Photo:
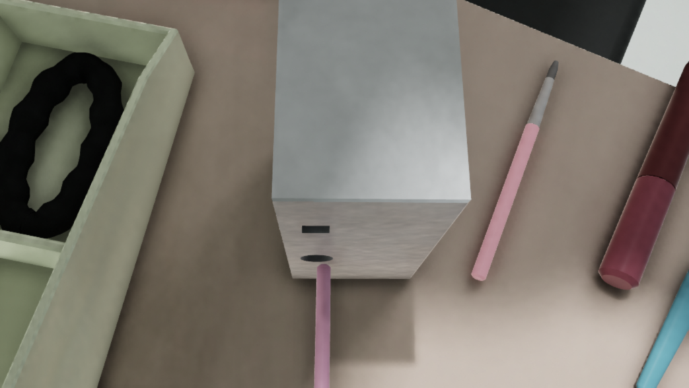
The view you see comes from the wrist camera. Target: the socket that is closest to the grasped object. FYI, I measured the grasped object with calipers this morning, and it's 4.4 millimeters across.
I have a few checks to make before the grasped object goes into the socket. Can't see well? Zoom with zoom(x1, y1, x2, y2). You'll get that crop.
zoom(270, 220, 390, 340)
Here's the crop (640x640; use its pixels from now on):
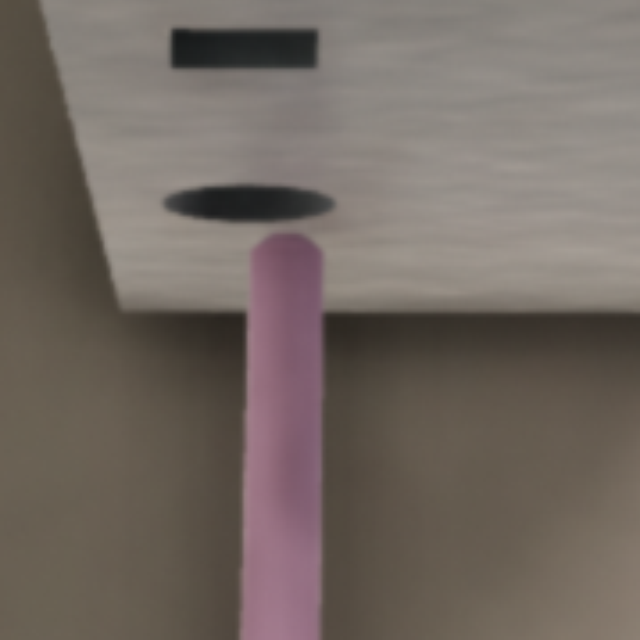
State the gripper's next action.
Tilt the grasped object's rear end 10° away from the viewer, pivoting on its leading end. Move the grasped object 2 mm to the left and 4 mm toward the viewer. Then guide it straight in.
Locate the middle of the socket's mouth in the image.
(249, 204)
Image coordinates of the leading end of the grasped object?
(287, 241)
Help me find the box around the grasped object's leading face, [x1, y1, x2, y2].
[250, 227, 323, 254]
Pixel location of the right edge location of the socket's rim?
(336, 204)
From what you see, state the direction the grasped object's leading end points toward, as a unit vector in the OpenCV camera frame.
[0.00, -0.88, 0.48]
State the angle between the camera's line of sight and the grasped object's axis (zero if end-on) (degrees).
68
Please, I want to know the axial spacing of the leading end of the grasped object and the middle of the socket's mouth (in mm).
1
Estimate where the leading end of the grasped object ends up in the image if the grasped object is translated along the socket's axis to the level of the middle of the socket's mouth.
(287, 219)
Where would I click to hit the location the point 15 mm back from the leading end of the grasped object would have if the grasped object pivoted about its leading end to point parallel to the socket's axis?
(285, 498)
